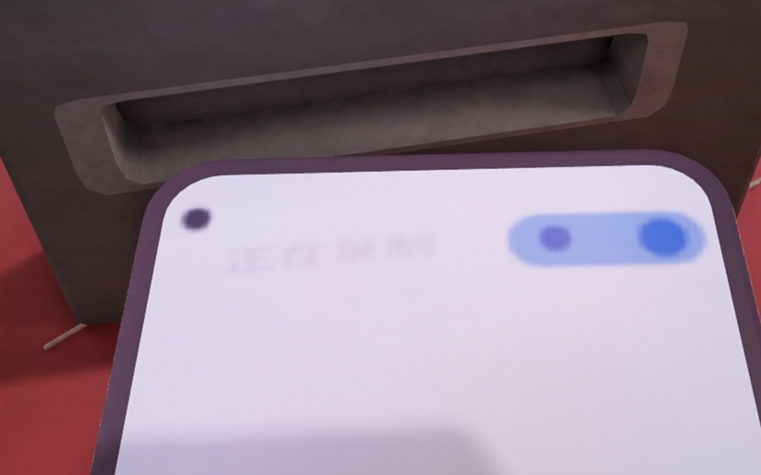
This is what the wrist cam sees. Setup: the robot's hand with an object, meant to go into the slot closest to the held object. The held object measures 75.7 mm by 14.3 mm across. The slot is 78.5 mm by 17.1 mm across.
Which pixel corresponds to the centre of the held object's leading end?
(436, 182)
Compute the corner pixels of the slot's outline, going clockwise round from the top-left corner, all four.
(96, 104), (651, 30), (631, 113), (124, 186)
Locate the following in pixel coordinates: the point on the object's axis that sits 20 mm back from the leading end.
(437, 303)
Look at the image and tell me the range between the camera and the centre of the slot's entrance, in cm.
15.3 cm
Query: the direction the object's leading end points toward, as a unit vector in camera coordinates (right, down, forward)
[0.00, -0.79, 0.62]
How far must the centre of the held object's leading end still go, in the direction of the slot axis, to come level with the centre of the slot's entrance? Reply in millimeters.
15 mm
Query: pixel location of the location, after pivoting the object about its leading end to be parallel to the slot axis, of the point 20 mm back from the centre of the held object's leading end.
(468, 299)
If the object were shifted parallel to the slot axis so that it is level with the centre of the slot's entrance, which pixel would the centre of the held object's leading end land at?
(414, 105)
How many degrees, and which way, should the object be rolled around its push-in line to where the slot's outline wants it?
2° clockwise.
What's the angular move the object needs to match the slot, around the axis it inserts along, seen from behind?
2 degrees clockwise
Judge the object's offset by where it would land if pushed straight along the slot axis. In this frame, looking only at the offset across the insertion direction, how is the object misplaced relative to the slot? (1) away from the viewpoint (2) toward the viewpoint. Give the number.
1
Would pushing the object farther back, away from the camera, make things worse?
Yes
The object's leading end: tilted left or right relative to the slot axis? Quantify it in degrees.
11 degrees right
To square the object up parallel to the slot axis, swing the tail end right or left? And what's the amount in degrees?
11 degrees right
